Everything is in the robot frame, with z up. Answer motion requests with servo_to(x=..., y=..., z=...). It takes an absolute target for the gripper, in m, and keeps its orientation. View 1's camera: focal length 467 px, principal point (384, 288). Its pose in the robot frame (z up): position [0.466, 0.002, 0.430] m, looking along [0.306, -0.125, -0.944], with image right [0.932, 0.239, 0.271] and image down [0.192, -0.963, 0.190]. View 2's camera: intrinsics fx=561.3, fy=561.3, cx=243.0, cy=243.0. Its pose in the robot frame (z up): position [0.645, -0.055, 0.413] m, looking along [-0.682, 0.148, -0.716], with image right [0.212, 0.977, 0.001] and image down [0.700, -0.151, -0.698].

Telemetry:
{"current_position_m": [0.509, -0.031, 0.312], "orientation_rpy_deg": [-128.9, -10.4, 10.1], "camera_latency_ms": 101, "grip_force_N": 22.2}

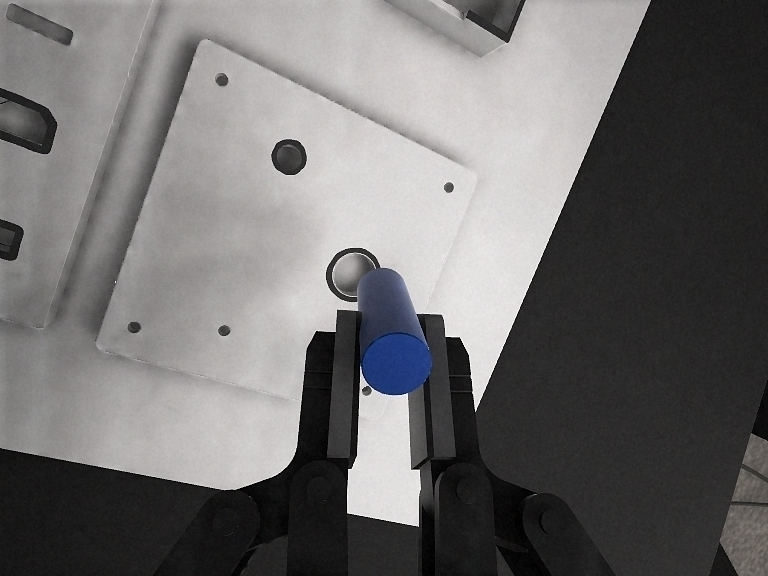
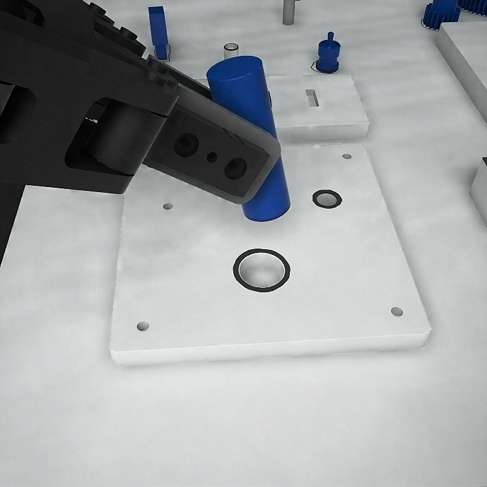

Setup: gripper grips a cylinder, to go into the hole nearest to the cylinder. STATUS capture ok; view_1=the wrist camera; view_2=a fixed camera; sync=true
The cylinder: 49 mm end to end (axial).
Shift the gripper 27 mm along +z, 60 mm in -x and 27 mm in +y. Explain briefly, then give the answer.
Now at [0.509, -0.031, 0.312]
Move by [-0.060, 0.027, 0.027]
x: 0.509 - 0.060 = 0.449
y: -0.031 + 0.027 = -0.004
z: 0.312 + 0.027 = 0.339
Answer: servo_to(x=0.449, y=-0.004, z=0.339)

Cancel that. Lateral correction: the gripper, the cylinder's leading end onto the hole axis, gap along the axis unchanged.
servo_to(x=0.507, y=-0.032, z=0.312)
